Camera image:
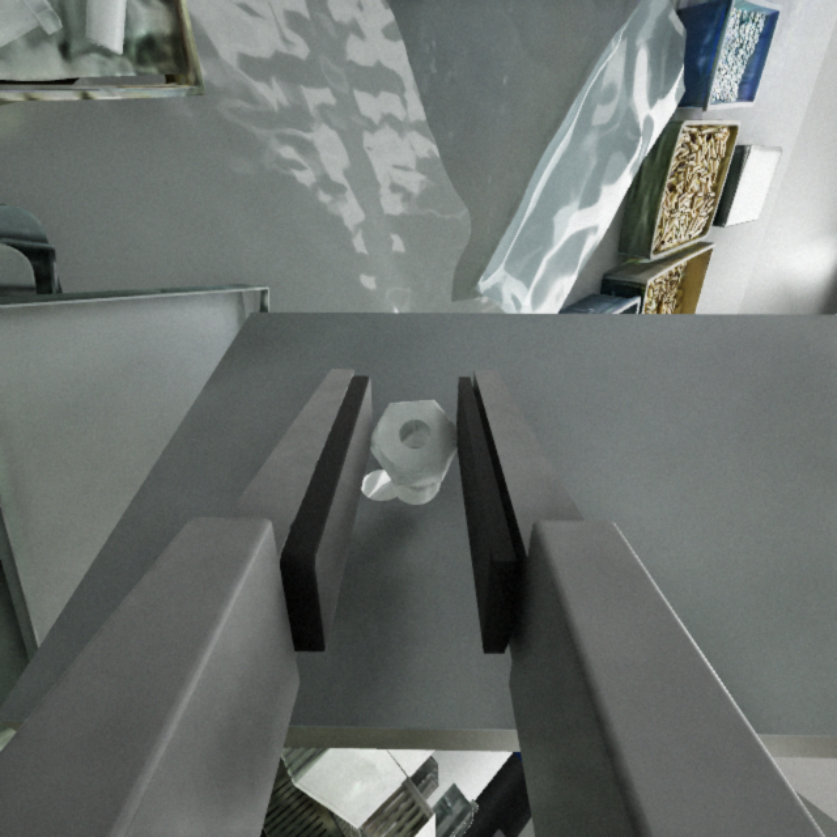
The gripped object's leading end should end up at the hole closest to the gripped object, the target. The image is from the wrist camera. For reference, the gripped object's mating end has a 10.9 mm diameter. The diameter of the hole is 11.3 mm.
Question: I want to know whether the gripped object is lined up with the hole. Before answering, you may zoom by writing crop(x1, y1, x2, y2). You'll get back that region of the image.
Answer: crop(310, 350, 590, 630)
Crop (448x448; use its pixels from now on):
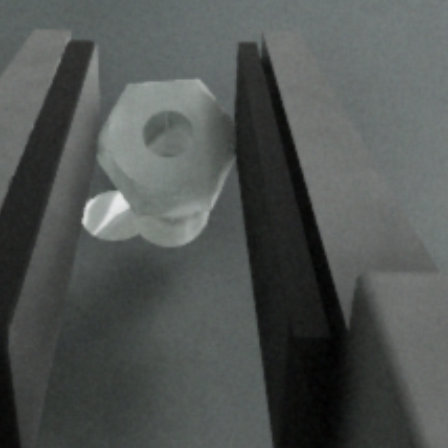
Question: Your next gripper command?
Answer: Swing the gripped object's back end 21 deg away from the camera, pivoting on its leading end. Move the gripped object 8.0 mm left and 8.9 mm away from the camera. Then guide it straight in.
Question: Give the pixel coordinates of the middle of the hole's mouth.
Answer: (116, 212)
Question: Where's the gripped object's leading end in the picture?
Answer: (169, 210)
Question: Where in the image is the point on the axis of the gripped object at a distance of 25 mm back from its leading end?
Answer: (168, 133)
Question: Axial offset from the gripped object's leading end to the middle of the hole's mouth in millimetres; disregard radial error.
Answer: 10.0 mm
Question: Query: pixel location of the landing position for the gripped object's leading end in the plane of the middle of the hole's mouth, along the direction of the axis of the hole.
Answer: (170, 254)
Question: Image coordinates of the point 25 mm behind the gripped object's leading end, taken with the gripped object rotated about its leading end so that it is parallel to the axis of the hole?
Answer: (167, 71)
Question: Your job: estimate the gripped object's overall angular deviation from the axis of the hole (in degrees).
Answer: 21 deg
